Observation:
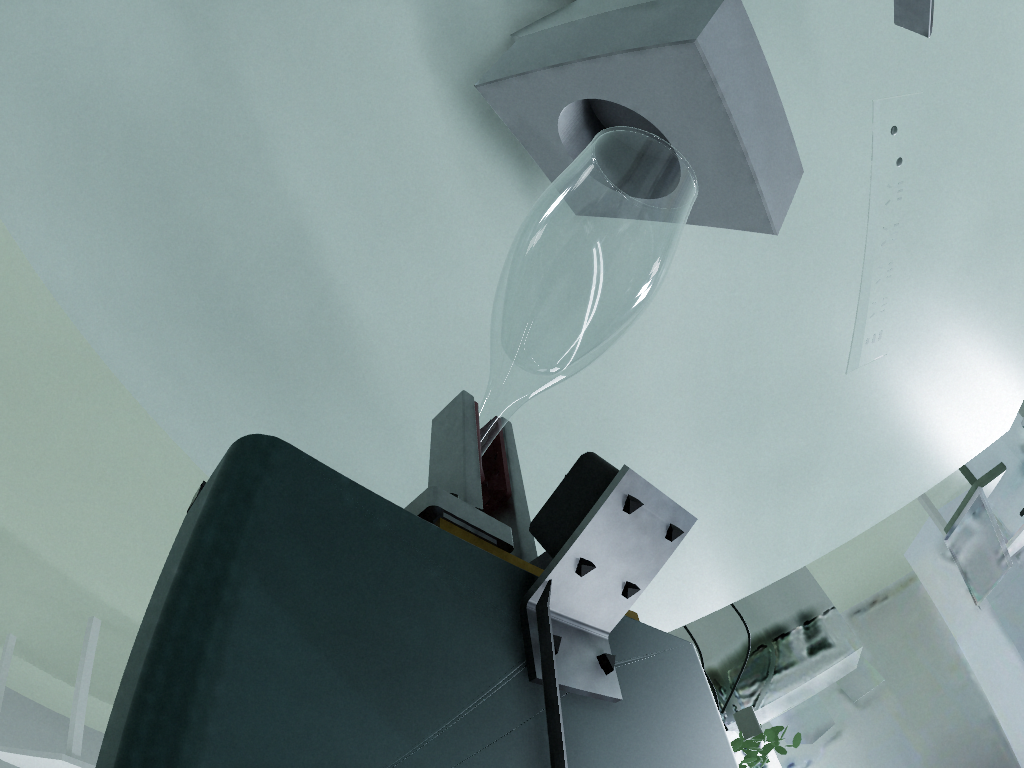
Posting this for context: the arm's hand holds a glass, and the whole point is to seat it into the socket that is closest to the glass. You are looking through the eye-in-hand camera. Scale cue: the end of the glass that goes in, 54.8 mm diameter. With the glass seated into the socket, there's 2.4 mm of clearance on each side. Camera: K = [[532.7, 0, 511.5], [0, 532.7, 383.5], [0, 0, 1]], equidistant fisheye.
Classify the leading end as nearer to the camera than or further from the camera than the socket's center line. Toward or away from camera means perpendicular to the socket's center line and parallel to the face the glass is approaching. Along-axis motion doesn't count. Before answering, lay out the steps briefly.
Leading end at (644, 169), socket at (617, 151)
Gap along the axis ≈ 6.4 mm
Pushed straight in, it lands at (650, 159)
Its miss has a component of 11.2 px nearer to the camera
Scale that way ≈ 1.35 px/mm
Offset = 11.2 / 1.35 = 8.3 mm
Answer: Nearer
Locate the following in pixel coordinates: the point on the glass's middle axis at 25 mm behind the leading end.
(617, 212)
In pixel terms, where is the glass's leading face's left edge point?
(593, 138)
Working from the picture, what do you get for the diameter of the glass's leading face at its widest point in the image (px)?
119
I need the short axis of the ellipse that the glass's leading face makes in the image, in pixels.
68
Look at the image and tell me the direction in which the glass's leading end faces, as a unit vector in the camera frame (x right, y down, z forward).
[0.52, -0.84, 0.16]
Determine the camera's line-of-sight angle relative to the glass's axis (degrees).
54
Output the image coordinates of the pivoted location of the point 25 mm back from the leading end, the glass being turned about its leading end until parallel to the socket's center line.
(617, 212)
